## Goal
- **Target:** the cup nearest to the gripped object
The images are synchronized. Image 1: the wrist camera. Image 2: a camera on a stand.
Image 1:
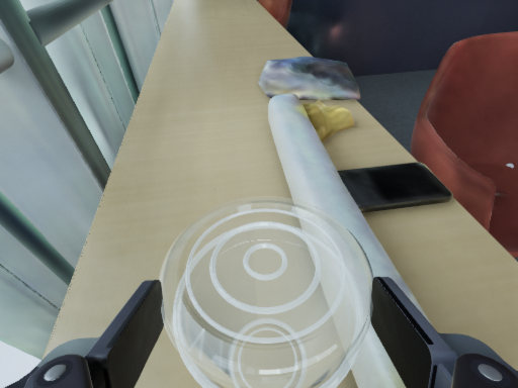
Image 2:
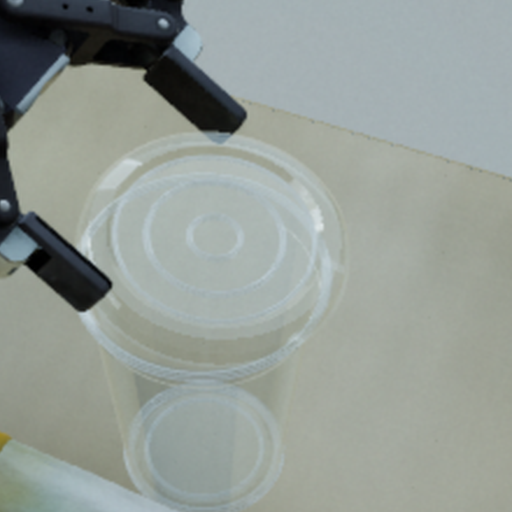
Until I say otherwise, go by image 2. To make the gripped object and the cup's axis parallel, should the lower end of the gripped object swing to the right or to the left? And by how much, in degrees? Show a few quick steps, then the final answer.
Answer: Lower end at [213, 250]
10 mm back along its center line: [215, 234]
If it were straight, that would be at [213, 232]
The difference has a component of 2.6 px to the right
At about 2.87 px/mm, that's 2.6 / 2.87 = 0.9 mm
Its upper end leans asin(0.9 / 10) = 5° that way, so its lower end points to the left
Answer: right, 5 degrees
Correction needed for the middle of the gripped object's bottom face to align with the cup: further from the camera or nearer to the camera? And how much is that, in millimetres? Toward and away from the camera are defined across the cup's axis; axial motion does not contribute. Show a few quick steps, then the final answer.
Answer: Image 2: lower end at [213, 250], cup at [201, 270]
Image 1: lower end at [265, 271], cup at [267, 293]
Let g be the gap along the axis, d the offset away from image 2's camera, and s the offset to the right in image 2
s ≈ 4.2 mm
In image 2 it looks 6.9 mm out along the axis: 0.61 g + 0.79 d = 6.9
In image 1 it looks 9.9 mm out along the axis: 0.43 g - 0.5 d + 0.76 s = 9.9
Solving: g = 13.6 mm, d = -1.7 mm
Answer: further, 1.7 mm
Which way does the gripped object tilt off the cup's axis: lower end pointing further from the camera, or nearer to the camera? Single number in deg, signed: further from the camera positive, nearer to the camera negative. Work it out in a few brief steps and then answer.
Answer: Lower end at [213, 250]
10 mm back along its center line: [215, 234]
If it were straight, that would be at [213, 232]
The difference has a component of 1.3 px nearer to the camera
At about 2.24 px/mm, that's 1.3 / 2.24 = 0.6 mm
Its upper end leans asin(0.6 / 10) = 3° that way, so its lower end points further from the camera
Answer: 3
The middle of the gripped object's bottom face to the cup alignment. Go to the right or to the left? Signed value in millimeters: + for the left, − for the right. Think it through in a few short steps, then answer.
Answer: Lower end at [213, 250], cup at [201, 270]
Gap along the axis ≈ 13.7 mm
Pushed straight on, it lands at [213, 274]
Its miss has a component of 11.6 px to the right
Scale that way ≈ 2.8 px/mm
Offset = 11.6 / 2.8 = 4.1 mm
Answer: 4.1
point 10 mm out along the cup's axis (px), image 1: [267, 283]
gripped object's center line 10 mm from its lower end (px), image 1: [265, 257]
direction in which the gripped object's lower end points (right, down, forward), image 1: [0.02, 0.79, 0.61]
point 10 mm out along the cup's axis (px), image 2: [201, 253]
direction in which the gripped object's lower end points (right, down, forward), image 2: [-0.11, 0.58, 0.80]
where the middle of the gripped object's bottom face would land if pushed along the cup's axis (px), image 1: [265, 284]
